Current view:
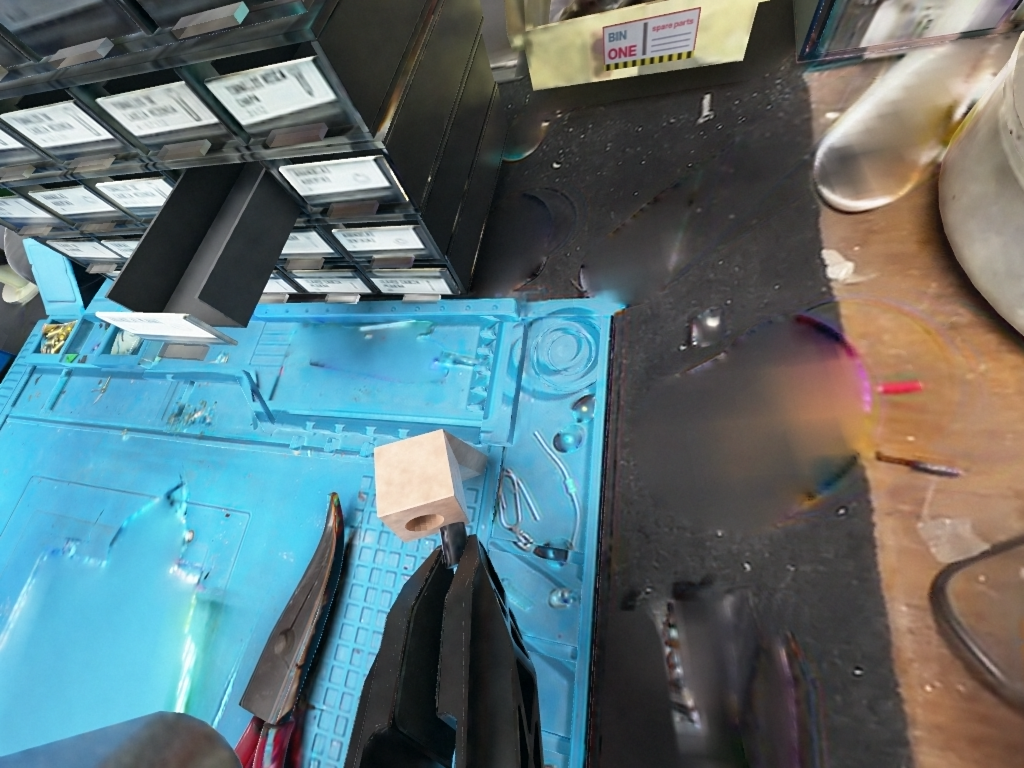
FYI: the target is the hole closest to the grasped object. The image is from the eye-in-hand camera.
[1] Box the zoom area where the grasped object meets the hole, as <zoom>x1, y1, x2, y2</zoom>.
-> <zoom>380, 460, 520, 600</zoom>
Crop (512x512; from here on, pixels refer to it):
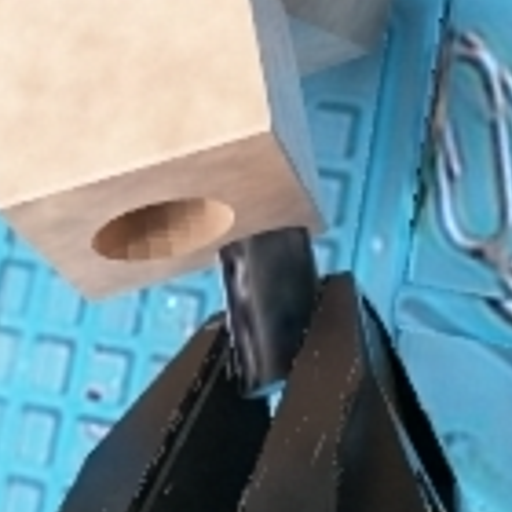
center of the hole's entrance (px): x=163, y=230
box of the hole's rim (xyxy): [91, 198, 234, 261]
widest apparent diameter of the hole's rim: 147 px
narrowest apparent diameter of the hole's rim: 56 px
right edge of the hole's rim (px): x=234, y=215
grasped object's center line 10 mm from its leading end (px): x=284, y=355
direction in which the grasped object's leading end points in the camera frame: [-0.26, -0.85, 0.46]
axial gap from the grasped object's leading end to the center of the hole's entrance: 3 mm
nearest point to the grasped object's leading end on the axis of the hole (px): x=167, y=263
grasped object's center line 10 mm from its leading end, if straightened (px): x=281, y=351
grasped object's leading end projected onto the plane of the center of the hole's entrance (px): x=257, y=209

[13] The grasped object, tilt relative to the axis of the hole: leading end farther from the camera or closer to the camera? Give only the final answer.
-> closer

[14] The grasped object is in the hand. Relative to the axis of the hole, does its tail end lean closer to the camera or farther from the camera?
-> farther

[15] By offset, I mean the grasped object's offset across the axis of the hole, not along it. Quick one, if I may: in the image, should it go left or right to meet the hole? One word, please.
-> left

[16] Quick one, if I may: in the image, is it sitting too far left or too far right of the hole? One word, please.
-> right

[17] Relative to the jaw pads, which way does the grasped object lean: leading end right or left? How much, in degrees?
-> left, 1°
